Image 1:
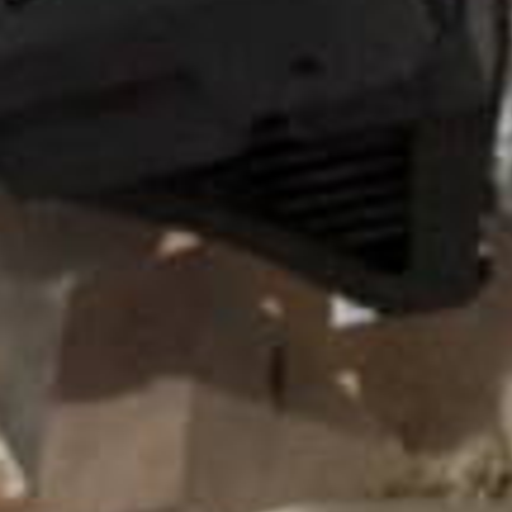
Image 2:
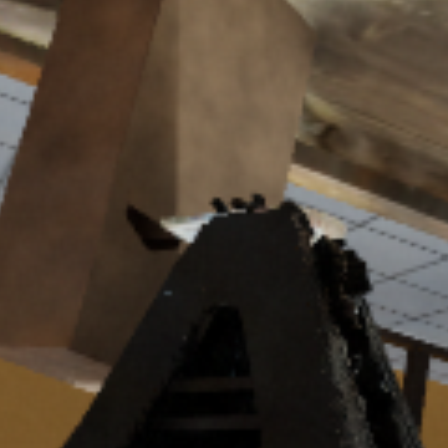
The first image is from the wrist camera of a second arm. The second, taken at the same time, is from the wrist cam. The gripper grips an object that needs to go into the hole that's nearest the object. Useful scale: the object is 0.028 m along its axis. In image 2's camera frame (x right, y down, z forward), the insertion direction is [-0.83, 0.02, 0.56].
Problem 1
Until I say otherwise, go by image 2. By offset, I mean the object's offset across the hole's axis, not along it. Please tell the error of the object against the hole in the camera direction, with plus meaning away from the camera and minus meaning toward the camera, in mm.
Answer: -8.6 mm
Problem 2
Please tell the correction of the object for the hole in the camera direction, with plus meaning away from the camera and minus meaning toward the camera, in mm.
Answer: +8.6 mm
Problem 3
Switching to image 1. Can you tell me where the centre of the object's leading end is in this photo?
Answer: (333, 306)
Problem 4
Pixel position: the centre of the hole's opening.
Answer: (276, 375)
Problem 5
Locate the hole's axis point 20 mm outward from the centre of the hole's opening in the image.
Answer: (383, 344)
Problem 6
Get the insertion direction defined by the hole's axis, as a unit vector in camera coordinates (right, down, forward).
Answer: [-0.90, 0.24, 0.36]
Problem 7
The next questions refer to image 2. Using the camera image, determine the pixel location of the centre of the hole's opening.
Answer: (152, 235)
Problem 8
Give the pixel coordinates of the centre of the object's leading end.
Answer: (177, 232)
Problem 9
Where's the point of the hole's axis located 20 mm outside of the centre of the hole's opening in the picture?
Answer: (250, 230)
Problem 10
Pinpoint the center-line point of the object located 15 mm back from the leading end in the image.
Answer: (259, 229)
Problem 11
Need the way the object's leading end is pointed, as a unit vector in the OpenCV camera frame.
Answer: [-0.83, 0.02, 0.56]
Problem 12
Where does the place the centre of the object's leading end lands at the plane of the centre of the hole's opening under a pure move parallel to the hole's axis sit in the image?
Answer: (116, 235)
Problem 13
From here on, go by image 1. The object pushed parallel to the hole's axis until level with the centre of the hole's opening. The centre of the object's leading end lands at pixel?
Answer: (268, 326)
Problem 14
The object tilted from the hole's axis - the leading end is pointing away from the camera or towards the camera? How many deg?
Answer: 0 degrees
